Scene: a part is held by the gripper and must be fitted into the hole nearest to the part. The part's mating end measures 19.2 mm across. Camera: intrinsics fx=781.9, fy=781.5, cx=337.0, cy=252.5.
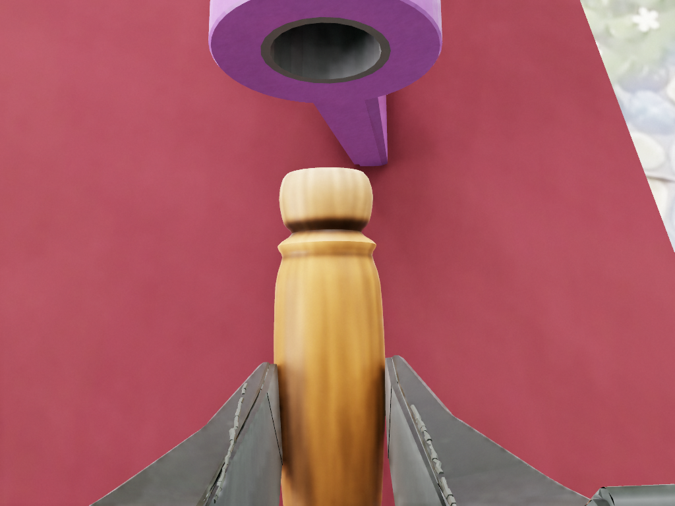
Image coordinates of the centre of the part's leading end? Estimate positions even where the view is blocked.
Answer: x=325, y=173
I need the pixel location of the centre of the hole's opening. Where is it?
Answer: x=325, y=52
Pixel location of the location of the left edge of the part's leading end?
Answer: x=282, y=173
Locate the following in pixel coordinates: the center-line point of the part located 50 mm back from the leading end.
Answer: x=329, y=430
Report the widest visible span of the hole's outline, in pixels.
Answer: 111 px
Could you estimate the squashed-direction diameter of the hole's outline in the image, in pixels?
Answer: 56 px
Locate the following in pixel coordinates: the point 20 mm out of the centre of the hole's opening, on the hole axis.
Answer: x=325, y=139
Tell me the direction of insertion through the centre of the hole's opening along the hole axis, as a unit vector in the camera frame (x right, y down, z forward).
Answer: [0.00, -0.97, 0.26]
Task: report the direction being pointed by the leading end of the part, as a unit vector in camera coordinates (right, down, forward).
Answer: [-0.02, -1.00, 0.09]
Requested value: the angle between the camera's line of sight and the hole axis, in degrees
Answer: 60 deg
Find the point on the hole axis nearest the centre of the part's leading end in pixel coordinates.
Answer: x=325, y=183
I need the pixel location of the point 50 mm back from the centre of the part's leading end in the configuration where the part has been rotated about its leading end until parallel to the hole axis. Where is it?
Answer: x=325, y=432
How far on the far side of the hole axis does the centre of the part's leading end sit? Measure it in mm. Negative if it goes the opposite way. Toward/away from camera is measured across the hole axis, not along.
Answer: -6.2
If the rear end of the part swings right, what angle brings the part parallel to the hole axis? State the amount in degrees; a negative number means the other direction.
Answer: -1
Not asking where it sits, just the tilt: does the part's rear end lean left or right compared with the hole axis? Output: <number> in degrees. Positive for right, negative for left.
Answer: +1
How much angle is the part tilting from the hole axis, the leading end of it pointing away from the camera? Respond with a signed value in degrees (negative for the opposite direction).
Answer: -10
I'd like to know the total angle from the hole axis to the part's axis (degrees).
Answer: 10 deg
